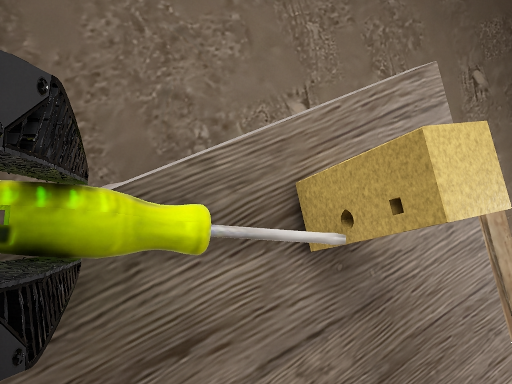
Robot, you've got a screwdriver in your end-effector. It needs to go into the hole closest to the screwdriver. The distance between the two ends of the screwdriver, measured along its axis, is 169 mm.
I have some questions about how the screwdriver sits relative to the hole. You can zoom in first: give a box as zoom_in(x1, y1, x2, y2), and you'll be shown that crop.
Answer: zoom_in(260, 180, 380, 300)
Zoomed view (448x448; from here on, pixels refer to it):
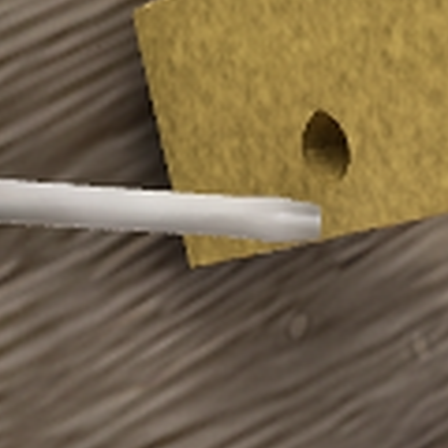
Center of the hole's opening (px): (325, 149)
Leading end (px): (318, 222)
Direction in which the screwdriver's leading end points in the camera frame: [0.87, 0.10, 0.48]
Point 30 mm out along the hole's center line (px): (133, 186)

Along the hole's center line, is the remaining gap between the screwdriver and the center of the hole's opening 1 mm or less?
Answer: Yes
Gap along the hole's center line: 0.5 mm
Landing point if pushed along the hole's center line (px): (321, 221)

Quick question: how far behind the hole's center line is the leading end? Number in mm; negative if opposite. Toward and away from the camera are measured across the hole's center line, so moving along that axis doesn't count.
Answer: 4.0

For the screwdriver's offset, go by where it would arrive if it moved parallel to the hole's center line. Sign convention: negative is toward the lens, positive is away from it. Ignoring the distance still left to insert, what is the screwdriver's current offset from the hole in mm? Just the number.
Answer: 4.0

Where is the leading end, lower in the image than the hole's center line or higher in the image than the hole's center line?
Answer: Lower

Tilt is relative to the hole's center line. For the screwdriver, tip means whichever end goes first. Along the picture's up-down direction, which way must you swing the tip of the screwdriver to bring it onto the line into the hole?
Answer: Upward

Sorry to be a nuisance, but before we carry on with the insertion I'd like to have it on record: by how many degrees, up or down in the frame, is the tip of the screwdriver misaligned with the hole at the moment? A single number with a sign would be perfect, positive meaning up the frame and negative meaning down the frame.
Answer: -12°
